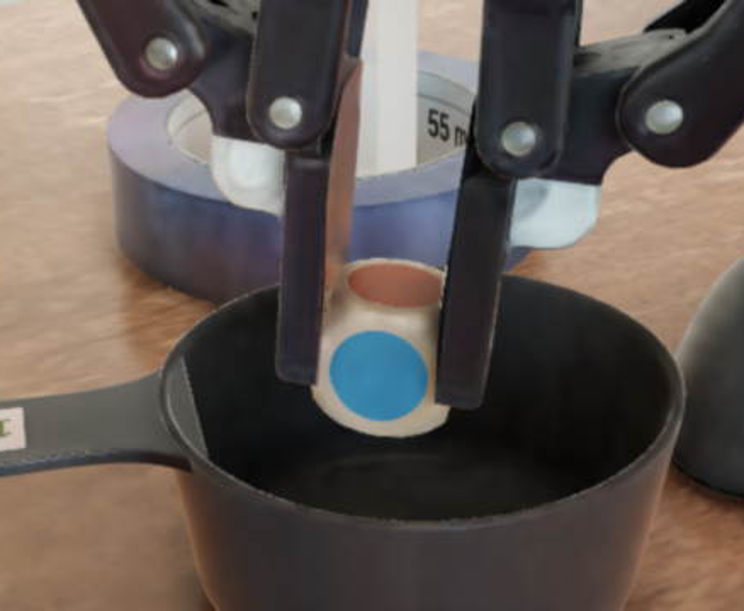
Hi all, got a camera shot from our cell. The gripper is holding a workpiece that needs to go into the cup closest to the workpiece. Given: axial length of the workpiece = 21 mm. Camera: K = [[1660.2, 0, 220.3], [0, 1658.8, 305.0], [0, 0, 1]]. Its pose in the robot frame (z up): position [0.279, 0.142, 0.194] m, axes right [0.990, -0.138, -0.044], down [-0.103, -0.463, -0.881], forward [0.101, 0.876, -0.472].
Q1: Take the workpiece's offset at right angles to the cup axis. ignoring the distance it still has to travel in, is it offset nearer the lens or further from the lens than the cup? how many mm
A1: nearer the lens, 13 mm
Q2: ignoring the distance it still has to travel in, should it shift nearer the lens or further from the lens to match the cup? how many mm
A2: further from the lens, 13 mm
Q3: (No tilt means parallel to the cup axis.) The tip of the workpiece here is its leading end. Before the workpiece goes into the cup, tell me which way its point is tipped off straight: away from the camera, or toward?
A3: Toward
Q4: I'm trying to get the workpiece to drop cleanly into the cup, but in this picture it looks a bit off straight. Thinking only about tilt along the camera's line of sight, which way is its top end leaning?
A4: Away from the camera
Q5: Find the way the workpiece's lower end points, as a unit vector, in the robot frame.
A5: [-0.10, -0.01, -0.99]
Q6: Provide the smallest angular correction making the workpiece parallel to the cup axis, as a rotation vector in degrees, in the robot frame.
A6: [1, -6, 0]
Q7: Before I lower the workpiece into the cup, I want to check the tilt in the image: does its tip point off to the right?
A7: No
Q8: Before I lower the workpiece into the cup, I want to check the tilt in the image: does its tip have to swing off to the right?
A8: Yes
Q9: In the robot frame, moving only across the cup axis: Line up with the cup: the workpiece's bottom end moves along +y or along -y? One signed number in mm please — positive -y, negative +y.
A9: -11
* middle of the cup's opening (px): (418, 380)
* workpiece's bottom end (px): (383, 405)
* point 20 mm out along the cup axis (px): (420, 272)
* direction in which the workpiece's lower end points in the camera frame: [-0.06, 0.89, 0.45]
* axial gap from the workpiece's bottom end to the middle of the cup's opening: 3 mm
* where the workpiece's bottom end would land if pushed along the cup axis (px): (382, 421)
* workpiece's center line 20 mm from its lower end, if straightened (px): (383, 293)
